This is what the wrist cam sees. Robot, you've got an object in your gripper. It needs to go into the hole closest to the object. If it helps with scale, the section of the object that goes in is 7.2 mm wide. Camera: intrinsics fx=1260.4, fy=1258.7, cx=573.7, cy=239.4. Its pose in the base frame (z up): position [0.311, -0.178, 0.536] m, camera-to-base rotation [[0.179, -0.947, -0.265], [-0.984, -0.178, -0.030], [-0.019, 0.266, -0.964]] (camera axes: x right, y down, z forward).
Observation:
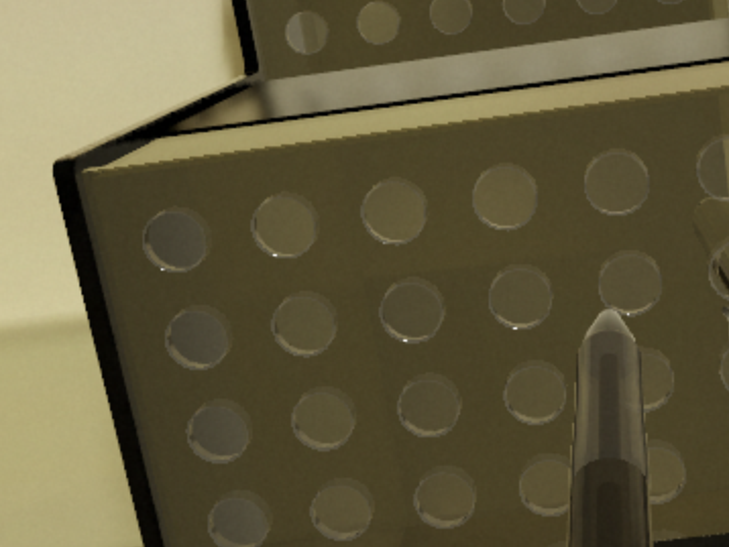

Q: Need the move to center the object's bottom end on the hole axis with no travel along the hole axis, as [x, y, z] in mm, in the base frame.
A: [1.4, -3.8, 0.0]
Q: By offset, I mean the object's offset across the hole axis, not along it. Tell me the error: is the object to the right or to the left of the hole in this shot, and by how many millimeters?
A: To the left, 4.0 millimeters
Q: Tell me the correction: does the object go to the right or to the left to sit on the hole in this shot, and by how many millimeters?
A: To the right, 4.0 millimeters
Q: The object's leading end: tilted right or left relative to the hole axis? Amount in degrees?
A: 1° right
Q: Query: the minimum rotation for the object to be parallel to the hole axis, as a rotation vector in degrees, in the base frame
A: [-1, 6, 0]
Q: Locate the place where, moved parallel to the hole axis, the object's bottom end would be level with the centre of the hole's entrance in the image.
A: (608, 288)
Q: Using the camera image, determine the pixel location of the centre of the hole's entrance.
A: (630, 285)
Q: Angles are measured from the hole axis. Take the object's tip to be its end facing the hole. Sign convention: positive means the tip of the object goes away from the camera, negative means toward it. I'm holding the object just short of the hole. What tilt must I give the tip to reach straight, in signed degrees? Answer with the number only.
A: 6
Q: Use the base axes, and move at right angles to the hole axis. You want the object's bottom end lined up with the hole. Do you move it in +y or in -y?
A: -y
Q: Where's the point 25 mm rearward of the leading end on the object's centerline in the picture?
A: (609, 385)
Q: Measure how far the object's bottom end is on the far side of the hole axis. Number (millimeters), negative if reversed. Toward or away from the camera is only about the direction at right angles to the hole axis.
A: 0.5
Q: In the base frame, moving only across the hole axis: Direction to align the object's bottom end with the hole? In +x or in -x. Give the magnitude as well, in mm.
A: 1.4 mm +x
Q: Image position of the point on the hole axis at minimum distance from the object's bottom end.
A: (632, 313)
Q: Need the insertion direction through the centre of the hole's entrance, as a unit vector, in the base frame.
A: [0.00, 0.00, -1.00]
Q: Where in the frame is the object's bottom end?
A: (609, 316)
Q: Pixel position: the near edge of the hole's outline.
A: (628, 256)
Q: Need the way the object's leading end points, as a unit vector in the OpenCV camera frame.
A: [0.02, -0.36, 0.93]
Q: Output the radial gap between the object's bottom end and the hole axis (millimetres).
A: 4.0
